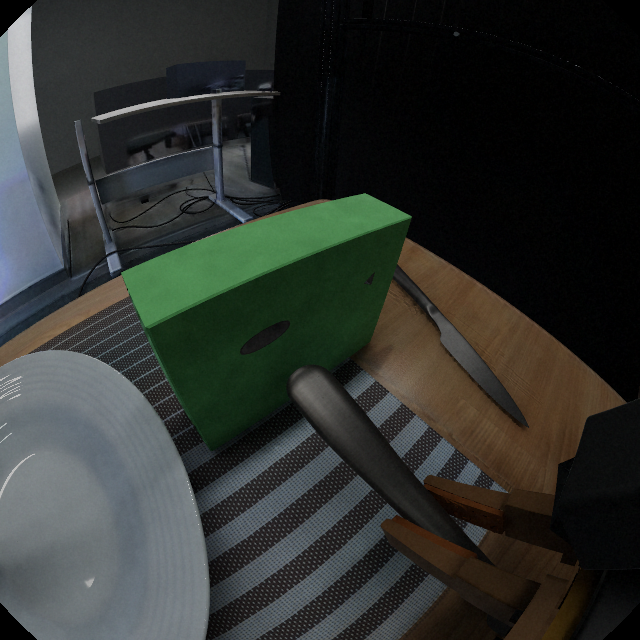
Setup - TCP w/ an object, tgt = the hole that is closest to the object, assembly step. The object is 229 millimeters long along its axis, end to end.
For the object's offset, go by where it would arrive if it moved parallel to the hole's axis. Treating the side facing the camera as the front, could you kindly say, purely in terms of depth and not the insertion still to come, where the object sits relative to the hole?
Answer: Behind it
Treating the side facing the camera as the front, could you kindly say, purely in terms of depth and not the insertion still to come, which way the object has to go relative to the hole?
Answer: Toward the front
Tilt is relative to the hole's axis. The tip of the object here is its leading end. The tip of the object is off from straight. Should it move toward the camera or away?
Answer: away
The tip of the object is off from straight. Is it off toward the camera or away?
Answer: toward
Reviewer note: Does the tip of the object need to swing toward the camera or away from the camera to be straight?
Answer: The tip needs to swing 6° away from the camera.
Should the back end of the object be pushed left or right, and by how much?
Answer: Right, 6°
